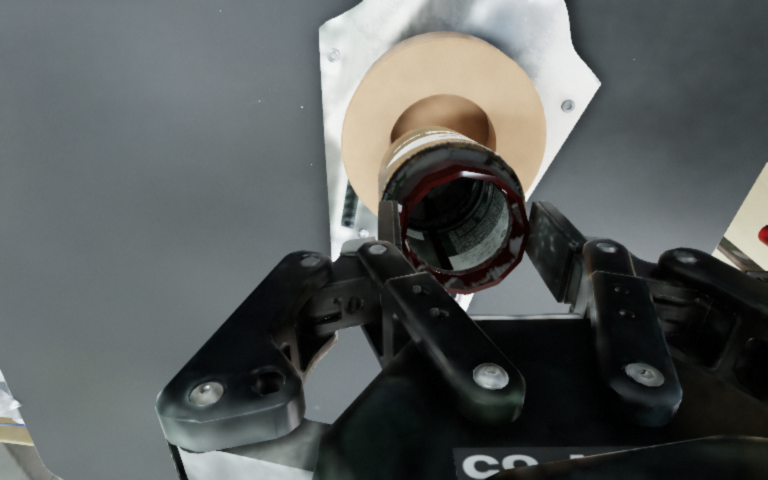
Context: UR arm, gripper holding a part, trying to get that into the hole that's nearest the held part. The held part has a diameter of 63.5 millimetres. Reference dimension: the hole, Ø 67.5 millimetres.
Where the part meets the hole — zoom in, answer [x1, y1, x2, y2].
[200, 0, 620, 420]
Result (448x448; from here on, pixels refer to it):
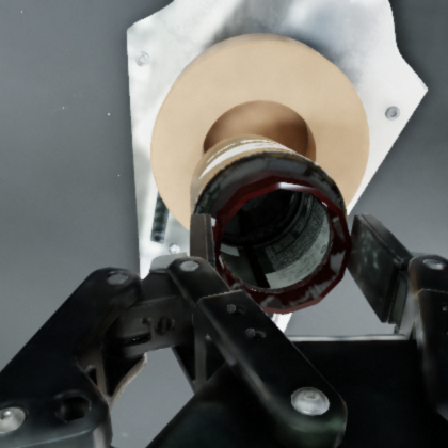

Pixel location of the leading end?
[244, 190]

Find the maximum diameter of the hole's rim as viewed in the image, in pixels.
116

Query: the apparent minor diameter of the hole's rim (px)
109

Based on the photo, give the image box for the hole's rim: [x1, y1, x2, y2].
[201, 100, 315, 211]

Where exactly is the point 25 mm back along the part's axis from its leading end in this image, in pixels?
[250, 199]

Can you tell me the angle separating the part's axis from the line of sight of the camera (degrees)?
12.8

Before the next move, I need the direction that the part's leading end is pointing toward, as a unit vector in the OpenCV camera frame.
[-0.02, -0.32, 0.95]

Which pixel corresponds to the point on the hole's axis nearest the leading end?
[259, 168]

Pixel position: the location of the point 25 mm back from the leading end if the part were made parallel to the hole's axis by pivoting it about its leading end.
[246, 208]

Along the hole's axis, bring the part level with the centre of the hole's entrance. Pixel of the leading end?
[243, 180]

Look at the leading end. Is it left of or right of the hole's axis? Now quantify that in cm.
0.99 cm left

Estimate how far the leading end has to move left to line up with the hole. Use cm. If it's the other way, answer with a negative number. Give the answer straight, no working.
-0.99

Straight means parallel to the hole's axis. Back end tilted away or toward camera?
toward

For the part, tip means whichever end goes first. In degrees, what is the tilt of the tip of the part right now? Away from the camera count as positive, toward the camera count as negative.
+10.3°

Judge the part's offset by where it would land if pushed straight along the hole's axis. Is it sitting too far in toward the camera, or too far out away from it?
Too far out away from it
